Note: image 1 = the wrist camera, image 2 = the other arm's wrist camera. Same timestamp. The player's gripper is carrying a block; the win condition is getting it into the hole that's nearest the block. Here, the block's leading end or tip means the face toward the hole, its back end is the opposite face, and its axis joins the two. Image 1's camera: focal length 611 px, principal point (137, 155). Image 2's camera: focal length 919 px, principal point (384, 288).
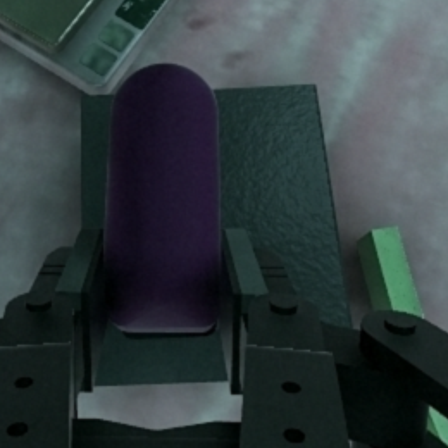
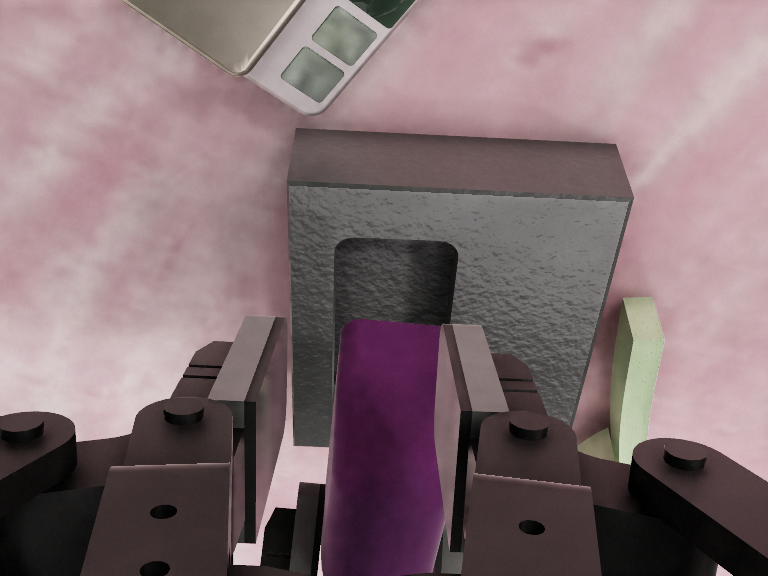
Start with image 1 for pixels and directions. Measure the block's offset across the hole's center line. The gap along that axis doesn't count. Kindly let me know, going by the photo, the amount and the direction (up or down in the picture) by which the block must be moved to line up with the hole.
Up, 1.8 mm
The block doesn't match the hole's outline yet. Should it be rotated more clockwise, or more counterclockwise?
It should be rotated more counterclockwise.
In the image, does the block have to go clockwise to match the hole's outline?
No.
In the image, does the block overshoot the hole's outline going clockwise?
Yes.
